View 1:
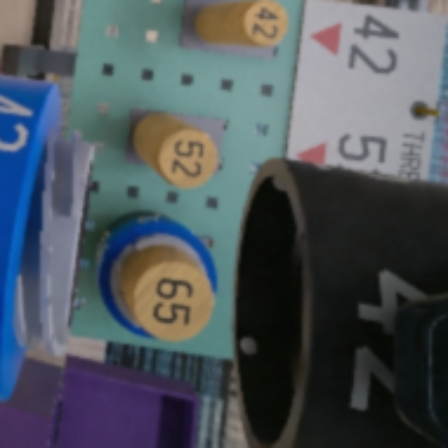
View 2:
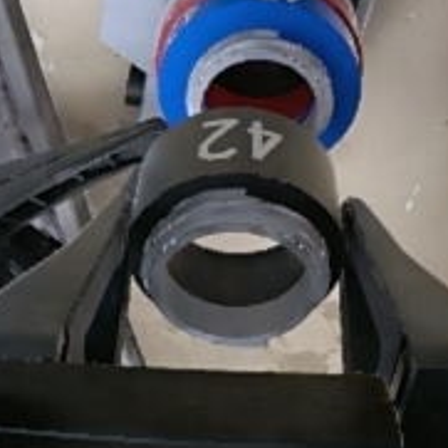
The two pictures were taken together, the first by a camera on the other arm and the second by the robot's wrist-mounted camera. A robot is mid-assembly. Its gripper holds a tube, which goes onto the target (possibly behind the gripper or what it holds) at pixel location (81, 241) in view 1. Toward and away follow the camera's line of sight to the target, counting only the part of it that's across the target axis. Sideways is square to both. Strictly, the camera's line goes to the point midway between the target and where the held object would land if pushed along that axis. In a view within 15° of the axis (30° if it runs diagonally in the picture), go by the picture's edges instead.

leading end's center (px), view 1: (262, 300)

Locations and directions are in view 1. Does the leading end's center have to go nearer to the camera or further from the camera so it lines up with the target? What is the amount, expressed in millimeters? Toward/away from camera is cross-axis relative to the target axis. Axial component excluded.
further, 4.6 mm
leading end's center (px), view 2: (237, 189)
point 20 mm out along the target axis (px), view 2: (258, 151)
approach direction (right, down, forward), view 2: [0.02, -0.65, 0.76]
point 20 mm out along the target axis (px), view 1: (187, 263)
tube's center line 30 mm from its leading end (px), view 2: (235, 272)
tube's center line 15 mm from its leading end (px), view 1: (357, 320)
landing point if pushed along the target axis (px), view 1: (77, 260)
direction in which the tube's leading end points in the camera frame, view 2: [0.01, -0.65, 0.76]
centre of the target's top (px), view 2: (259, 109)
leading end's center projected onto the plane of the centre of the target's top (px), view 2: (241, 118)

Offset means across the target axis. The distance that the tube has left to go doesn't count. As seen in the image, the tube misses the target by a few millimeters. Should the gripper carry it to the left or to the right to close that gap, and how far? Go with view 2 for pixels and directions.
To the right, 4.9 mm

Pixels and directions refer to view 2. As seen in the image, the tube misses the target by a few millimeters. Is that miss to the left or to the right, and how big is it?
To the left, 4.9 mm
